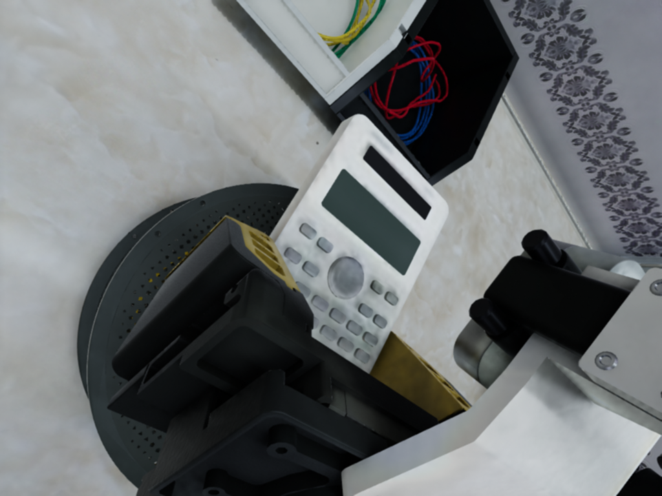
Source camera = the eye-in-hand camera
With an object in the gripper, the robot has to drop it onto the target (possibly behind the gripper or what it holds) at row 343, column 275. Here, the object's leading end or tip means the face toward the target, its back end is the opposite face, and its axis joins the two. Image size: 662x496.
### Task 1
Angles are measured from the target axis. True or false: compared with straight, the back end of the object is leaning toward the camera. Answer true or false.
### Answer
true
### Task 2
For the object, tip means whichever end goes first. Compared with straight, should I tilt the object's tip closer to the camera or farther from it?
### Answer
Closer to the camera.
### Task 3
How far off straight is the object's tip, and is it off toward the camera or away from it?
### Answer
5.2°, away from the camera
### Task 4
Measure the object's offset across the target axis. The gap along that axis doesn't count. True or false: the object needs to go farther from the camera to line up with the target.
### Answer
True
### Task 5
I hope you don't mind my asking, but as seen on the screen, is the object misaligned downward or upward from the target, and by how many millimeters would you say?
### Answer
Upward, 34.4 mm
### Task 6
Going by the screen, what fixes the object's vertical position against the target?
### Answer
Bring it lower
